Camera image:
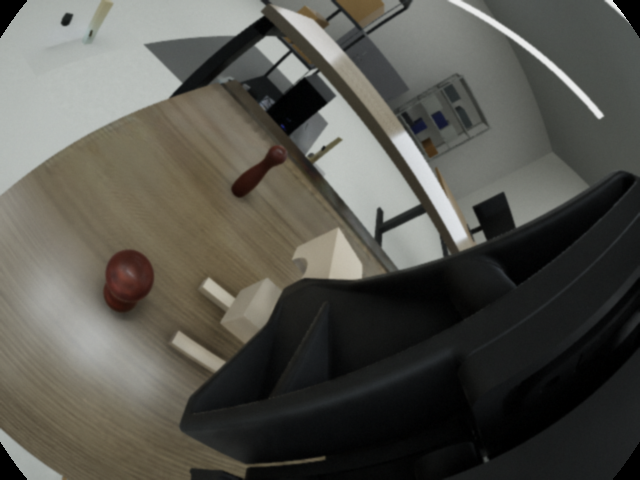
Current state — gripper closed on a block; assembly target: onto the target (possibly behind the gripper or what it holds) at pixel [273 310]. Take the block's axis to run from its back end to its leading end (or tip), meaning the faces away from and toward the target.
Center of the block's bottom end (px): (299, 298)
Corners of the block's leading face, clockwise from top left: (296, 246), (322, 281), (303, 361), (265, 323)
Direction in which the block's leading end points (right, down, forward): [-0.84, 0.40, 0.37]
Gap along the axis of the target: 21 mm
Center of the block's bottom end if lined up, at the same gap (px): (297, 301)

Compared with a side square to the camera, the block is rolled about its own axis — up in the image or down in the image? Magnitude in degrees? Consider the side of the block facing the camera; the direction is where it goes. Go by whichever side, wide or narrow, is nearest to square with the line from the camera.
34 degrees down

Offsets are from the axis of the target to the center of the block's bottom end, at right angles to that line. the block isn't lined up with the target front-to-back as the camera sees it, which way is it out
back, away from the camera

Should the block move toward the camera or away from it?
toward

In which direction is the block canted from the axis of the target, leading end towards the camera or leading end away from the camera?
Towards
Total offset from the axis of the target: 3 mm
